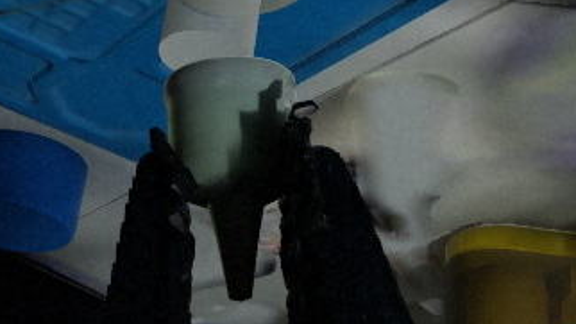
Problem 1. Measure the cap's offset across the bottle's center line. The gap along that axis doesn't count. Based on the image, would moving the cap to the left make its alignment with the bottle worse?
No
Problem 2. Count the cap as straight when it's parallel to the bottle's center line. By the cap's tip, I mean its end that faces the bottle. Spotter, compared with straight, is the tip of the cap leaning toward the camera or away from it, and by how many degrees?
Toward the camera, 5°
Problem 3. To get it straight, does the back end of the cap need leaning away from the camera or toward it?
Toward the camera
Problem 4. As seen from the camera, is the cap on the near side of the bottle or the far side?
near
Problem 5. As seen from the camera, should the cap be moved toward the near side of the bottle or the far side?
far
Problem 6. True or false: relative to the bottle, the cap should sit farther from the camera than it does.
True
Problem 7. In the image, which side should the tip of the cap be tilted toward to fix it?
Right
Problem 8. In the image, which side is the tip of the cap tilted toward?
Left
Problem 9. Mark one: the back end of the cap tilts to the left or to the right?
right
